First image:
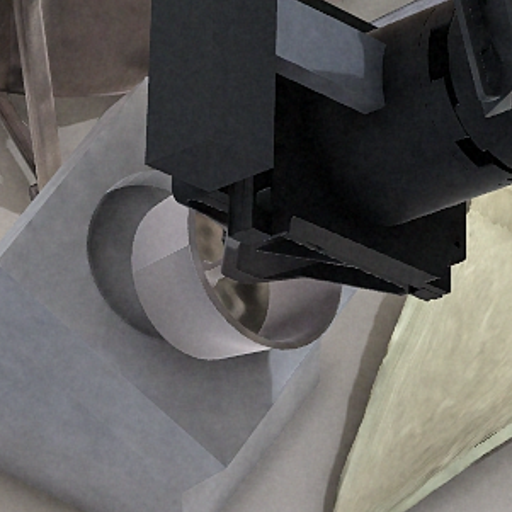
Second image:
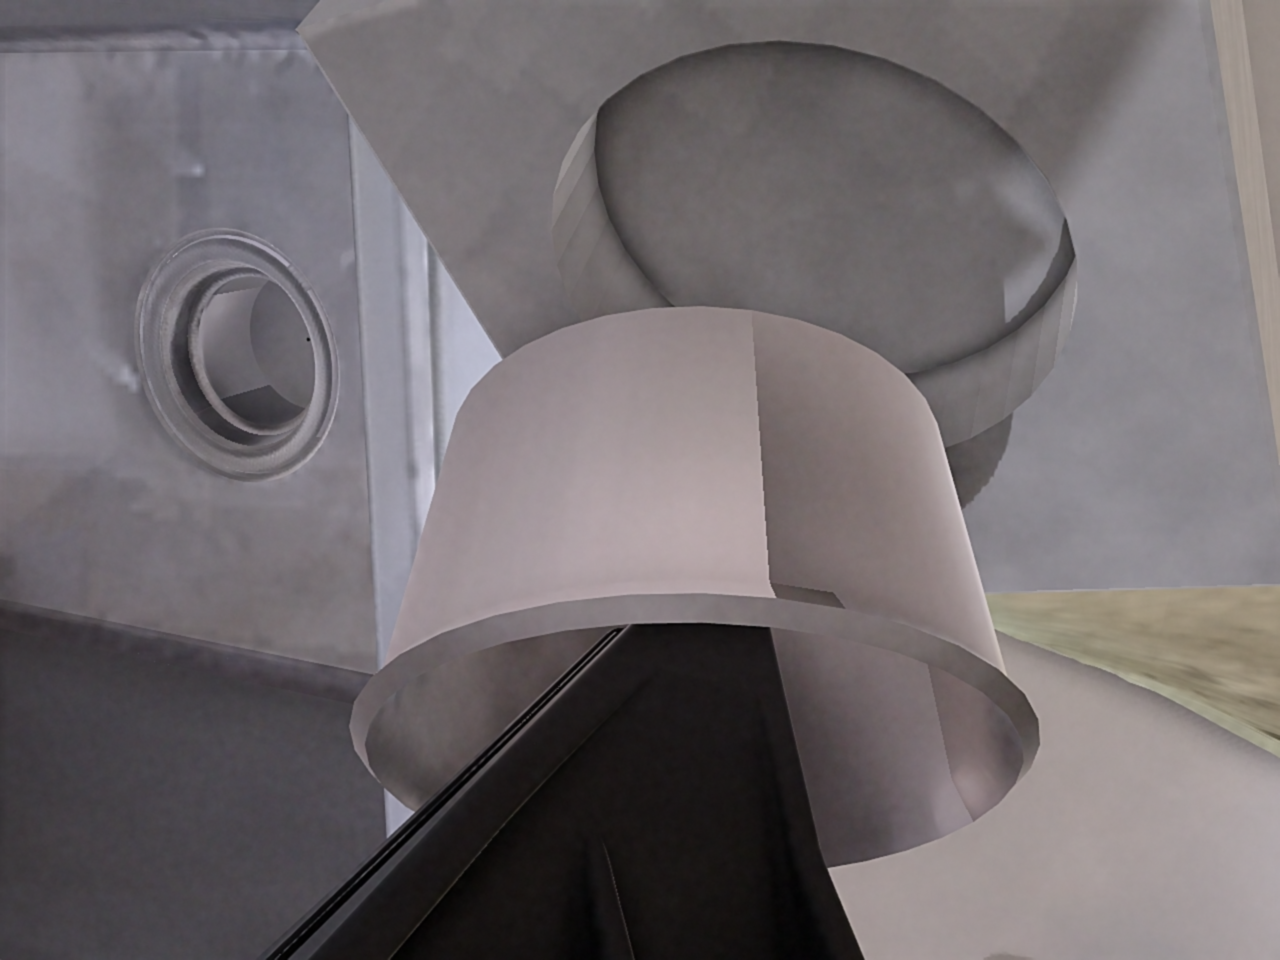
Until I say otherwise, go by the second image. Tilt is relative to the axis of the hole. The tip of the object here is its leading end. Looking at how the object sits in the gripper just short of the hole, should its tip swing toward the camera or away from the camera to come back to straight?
Its tip should swing 4° away from the camera.
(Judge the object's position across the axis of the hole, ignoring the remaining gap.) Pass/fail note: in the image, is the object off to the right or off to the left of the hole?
Off to the left
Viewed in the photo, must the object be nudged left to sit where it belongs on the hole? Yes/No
No
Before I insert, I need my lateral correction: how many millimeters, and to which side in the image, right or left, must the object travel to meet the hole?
5 mm, right
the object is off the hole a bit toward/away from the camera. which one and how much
away, 14 mm
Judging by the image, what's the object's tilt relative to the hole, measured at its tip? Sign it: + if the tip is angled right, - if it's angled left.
-16°
